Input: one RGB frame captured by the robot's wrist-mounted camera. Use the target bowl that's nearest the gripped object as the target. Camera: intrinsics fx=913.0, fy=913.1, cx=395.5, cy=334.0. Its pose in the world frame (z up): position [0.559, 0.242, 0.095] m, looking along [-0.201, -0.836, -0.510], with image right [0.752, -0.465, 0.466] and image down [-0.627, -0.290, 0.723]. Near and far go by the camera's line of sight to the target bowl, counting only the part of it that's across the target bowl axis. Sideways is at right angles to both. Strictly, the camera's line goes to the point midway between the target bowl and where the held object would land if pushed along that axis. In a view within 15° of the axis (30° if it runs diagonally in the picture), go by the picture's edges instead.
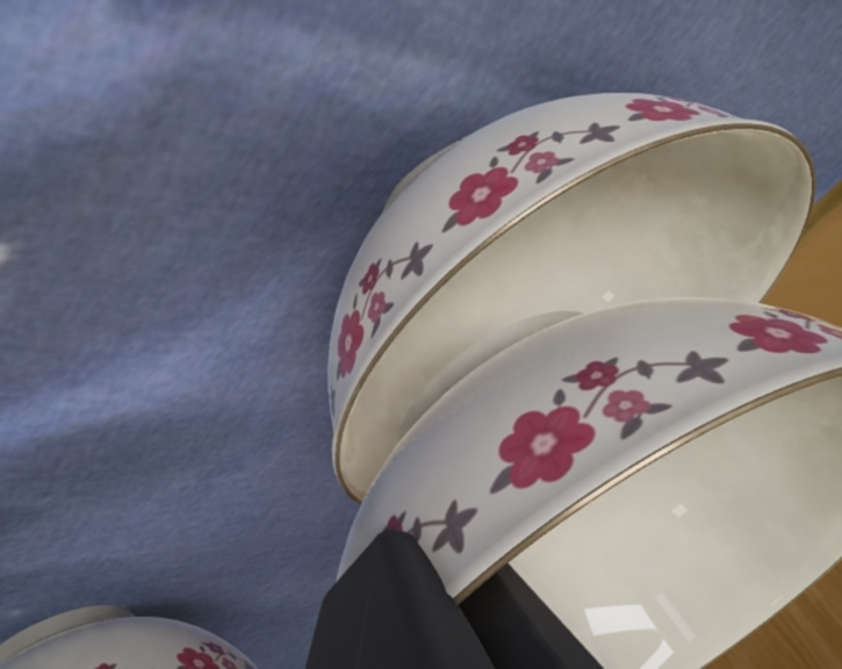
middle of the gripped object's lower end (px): (506, 403)
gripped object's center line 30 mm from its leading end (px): (620, 563)
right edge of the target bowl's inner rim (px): (808, 189)
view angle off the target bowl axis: 67 degrees
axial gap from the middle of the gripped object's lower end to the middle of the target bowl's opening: 4.6 mm
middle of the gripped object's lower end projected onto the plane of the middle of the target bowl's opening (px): (491, 381)
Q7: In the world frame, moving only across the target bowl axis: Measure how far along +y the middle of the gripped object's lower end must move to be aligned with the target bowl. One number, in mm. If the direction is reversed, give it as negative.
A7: -12.9
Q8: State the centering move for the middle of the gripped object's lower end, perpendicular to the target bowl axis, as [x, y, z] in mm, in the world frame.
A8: [13.3, -12.9, 0.0]
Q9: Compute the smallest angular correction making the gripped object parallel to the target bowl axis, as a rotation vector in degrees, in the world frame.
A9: [6, -2, 0]
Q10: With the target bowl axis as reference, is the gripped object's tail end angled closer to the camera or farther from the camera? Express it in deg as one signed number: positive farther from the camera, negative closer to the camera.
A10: -6
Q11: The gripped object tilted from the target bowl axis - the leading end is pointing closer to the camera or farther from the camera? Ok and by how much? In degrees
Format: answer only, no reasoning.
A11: farther, 6 degrees
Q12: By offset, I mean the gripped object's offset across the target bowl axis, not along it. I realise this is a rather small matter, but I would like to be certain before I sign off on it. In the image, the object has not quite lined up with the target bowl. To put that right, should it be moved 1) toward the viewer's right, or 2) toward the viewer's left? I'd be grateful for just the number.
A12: 1
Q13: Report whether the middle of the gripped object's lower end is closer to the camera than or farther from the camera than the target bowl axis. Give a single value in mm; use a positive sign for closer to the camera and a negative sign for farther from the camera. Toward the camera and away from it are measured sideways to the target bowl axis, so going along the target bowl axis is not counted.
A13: 11.3
